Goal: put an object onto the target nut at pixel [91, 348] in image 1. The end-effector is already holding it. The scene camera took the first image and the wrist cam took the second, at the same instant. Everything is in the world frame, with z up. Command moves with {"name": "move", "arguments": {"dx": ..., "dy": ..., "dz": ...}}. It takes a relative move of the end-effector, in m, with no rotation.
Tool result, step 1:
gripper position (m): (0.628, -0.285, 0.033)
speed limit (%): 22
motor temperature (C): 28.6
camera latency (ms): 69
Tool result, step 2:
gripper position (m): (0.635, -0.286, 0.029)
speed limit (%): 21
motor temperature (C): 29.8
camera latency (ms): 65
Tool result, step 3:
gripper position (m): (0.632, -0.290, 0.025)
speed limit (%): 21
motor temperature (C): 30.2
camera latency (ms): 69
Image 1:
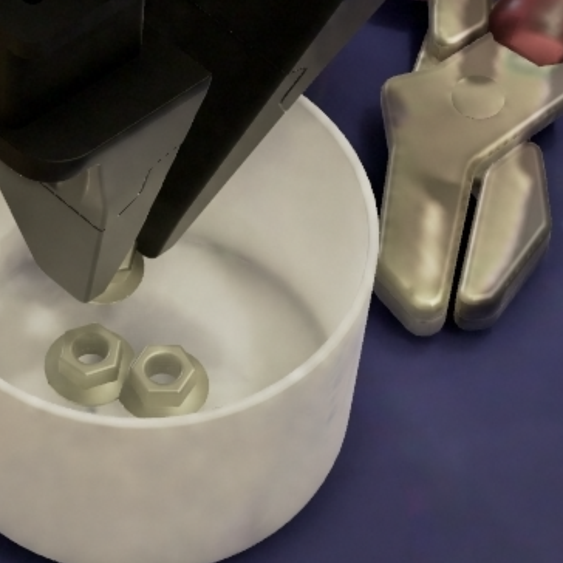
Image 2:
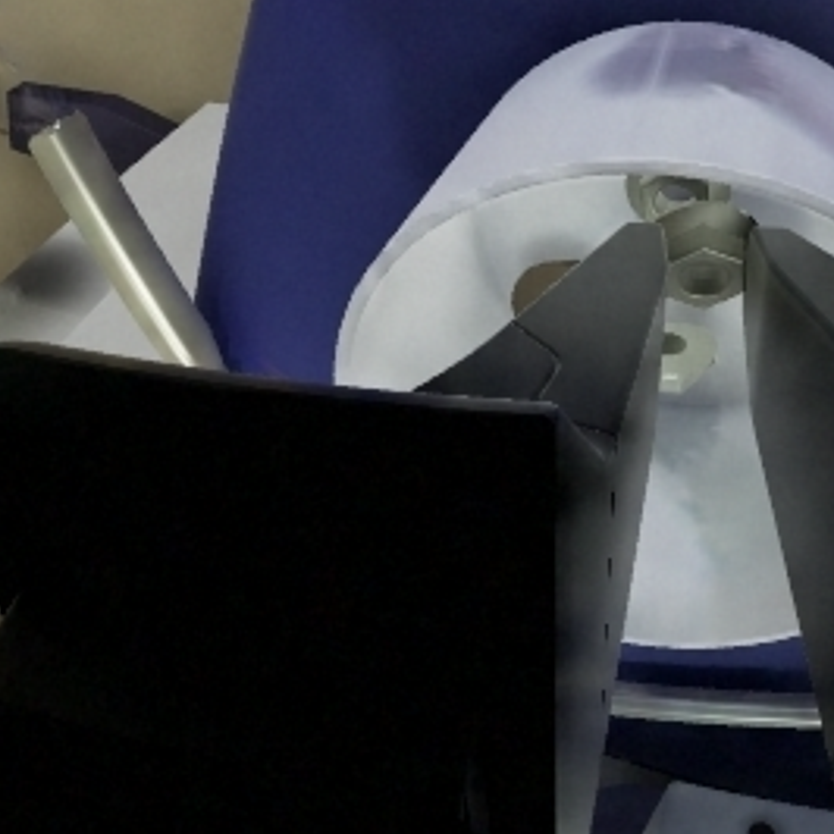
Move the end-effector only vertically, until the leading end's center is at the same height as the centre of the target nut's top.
{"name": "move", "arguments": {"dx": 0.000, "dy": 0.000, "dz": -0.015}}
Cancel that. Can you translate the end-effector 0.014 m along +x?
{"name": "move", "arguments": {"dx": 0.014, "dy": 0.000, "dz": 0.000}}
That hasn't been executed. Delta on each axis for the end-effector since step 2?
(-0.003, -0.004, -0.004)
